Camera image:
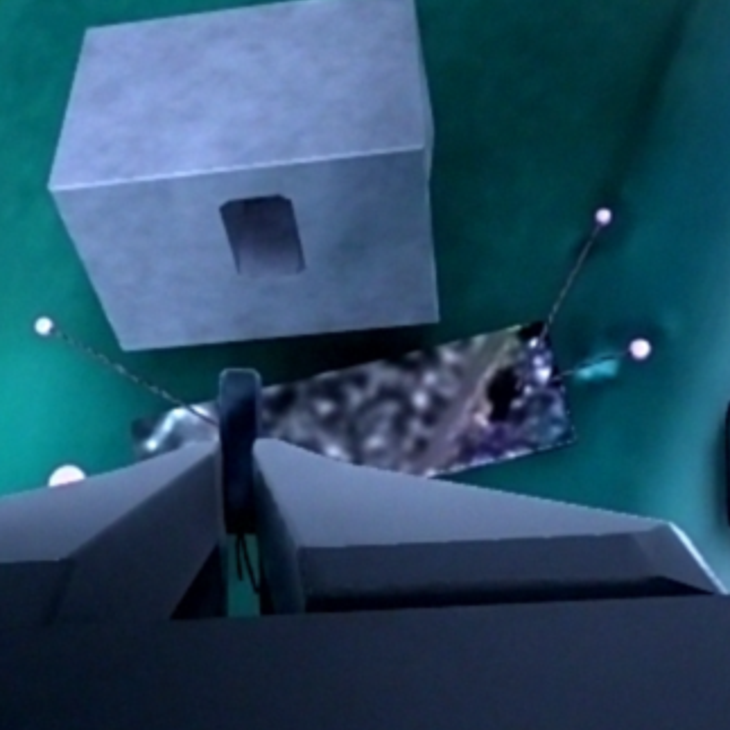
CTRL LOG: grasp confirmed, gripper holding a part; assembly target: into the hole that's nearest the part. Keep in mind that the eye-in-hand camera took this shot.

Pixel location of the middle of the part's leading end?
(238, 380)
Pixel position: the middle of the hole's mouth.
(263, 239)
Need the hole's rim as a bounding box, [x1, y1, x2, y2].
[220, 194, 305, 279]
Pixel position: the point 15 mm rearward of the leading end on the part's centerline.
(240, 478)
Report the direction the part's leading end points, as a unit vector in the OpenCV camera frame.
[-0.05, -0.81, 0.59]
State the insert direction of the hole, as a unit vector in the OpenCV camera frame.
[0.02, -0.80, 0.60]
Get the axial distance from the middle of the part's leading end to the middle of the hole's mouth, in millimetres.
27.2
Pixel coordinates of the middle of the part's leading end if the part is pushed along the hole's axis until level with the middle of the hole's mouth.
(249, 233)
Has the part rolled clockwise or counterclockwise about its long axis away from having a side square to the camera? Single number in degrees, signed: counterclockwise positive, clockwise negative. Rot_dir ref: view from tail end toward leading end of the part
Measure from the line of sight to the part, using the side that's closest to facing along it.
-2.7
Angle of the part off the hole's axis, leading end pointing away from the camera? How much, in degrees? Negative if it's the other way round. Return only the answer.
-0.6
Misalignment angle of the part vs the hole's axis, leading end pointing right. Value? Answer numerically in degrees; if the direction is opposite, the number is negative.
-3.9
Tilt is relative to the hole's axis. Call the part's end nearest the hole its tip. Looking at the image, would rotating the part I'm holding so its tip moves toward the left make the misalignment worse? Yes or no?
Yes
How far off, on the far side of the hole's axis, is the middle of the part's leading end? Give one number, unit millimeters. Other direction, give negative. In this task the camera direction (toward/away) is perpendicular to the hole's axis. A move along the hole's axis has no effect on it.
-1.0
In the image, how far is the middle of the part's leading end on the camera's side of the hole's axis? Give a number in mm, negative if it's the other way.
1.0
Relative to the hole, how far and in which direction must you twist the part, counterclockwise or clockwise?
Twist it 13.9° counterclockwise.
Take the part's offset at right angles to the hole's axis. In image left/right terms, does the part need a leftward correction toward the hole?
No
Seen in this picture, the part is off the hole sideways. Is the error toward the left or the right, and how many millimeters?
Toward the left, 2.2 mm
